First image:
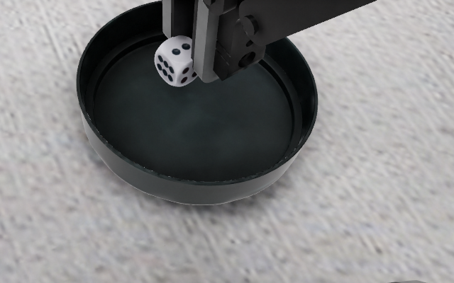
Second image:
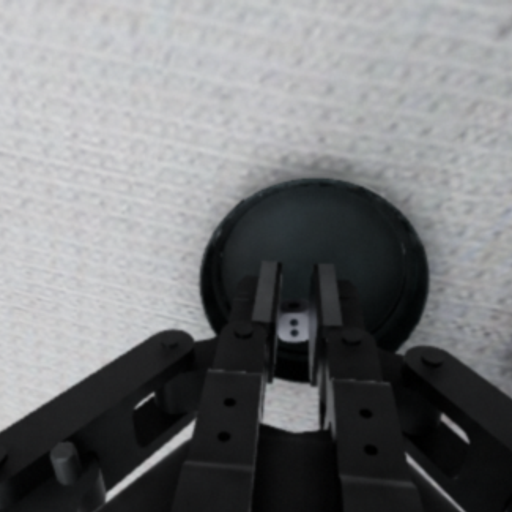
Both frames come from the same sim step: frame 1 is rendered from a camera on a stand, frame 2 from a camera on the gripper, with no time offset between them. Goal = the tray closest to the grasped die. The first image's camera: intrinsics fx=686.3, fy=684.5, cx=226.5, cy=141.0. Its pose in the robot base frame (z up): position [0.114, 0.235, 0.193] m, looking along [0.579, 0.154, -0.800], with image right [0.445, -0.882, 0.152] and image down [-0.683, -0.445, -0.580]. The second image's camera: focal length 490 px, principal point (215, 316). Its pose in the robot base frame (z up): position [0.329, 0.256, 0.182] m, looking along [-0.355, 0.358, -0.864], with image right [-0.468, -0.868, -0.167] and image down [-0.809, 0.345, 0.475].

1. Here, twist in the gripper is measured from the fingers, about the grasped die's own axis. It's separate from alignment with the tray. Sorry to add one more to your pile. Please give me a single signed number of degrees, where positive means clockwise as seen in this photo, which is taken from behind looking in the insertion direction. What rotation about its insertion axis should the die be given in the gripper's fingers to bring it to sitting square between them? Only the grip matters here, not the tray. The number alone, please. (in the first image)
6
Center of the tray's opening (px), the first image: (200, 82)
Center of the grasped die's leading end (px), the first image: (177, 72)
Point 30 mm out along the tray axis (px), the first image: (212, 17)
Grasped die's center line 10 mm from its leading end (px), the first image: (180, 52)
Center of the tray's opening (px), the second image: (309, 292)
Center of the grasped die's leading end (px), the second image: (294, 312)
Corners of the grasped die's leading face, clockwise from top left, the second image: (278, 298), (310, 297), (311, 325), (279, 326)
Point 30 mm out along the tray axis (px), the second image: (309, 334)
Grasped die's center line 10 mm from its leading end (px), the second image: (294, 325)
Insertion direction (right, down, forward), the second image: [0.17, -0.48, 0.86]
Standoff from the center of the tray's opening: 3.6 mm
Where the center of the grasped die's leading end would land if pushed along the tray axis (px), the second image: (295, 307)
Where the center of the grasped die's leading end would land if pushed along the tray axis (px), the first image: (176, 79)

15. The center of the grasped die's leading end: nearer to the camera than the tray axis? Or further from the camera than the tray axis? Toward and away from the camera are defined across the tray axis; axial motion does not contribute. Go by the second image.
Further

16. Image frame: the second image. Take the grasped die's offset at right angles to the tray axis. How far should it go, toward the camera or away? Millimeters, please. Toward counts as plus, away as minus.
+6.3 mm
